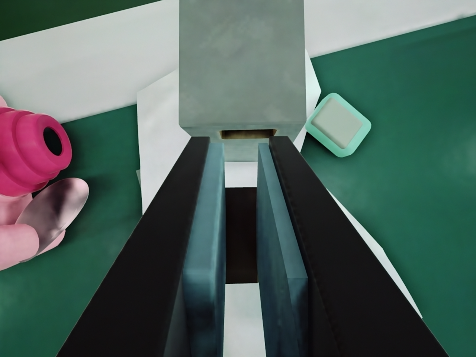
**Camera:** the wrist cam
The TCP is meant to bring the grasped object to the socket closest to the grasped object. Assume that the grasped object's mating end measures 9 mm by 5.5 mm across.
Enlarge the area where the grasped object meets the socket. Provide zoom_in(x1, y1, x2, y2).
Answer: zoom_in(100, 80, 340, 320)
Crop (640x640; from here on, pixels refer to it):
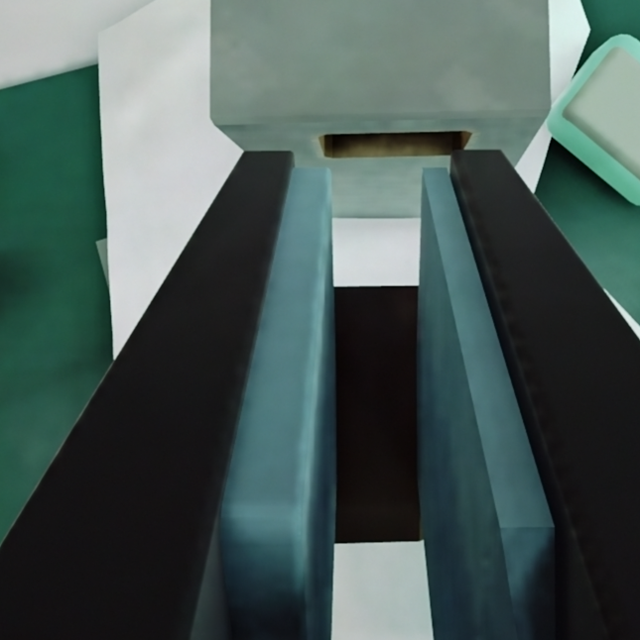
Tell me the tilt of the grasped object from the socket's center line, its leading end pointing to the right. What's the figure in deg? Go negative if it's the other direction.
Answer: -0.1
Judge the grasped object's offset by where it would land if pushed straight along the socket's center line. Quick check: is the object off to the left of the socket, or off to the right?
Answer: It's off to the left.
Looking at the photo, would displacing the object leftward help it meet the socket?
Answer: No
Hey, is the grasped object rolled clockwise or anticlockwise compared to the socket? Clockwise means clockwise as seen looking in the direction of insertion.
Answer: clockwise
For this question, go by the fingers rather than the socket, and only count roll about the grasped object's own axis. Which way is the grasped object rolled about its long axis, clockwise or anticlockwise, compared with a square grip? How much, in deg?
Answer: clockwise, 2.3 degrees
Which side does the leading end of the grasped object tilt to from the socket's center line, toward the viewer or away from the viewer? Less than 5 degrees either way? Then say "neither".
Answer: neither
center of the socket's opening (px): (393, 145)
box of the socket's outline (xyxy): [309, 130, 473, 158]
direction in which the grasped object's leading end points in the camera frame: [-0.01, -1.00, 0.04]
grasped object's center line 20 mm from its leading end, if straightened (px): (375, 503)
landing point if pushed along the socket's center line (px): (372, 144)
